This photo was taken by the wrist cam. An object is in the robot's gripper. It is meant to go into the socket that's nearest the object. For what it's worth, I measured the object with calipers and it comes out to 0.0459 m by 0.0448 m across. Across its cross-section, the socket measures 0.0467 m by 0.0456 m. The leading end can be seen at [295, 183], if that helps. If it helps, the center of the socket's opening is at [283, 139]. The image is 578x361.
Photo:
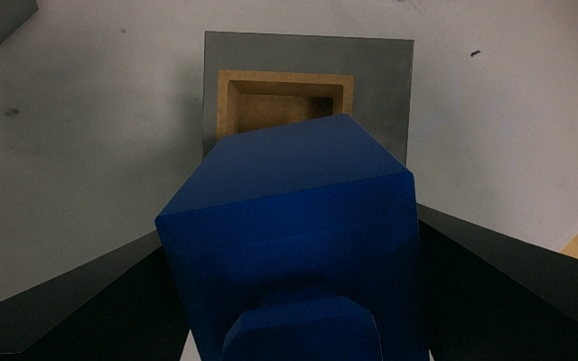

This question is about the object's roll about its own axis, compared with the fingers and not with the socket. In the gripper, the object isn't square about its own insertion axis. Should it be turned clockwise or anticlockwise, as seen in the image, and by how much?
clockwise, 7°
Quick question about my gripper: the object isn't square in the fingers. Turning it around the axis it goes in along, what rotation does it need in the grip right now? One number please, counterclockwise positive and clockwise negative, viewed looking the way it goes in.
-7°
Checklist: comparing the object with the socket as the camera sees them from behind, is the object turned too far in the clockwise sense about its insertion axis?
No
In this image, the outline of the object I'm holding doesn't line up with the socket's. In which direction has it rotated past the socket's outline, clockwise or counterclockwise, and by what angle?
Counterclockwise, 13°.
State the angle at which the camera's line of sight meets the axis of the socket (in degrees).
3
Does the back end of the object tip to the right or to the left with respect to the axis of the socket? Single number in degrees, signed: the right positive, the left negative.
0
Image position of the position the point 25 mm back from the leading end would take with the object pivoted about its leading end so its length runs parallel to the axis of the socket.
[297, 190]
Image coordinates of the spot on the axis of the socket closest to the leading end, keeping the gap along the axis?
[282, 137]
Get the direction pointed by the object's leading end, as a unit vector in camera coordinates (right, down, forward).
[0.00, -0.32, 0.95]
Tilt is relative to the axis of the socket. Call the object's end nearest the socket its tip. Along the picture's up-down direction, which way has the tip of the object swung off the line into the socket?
Upward
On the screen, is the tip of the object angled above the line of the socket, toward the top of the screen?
Yes
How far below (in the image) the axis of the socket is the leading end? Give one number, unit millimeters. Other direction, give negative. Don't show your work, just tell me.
17.1
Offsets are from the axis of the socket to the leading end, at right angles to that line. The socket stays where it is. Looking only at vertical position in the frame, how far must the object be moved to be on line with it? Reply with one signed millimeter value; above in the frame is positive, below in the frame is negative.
+17.1 mm
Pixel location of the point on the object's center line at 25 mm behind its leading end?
[297, 210]
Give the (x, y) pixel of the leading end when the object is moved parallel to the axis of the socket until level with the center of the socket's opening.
[294, 180]
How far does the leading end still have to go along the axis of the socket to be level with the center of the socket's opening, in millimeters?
Hard to tell from nearly end-on: about 11 to 27 mm. A side view would help.
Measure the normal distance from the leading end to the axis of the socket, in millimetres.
17.7
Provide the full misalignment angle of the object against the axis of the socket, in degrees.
14
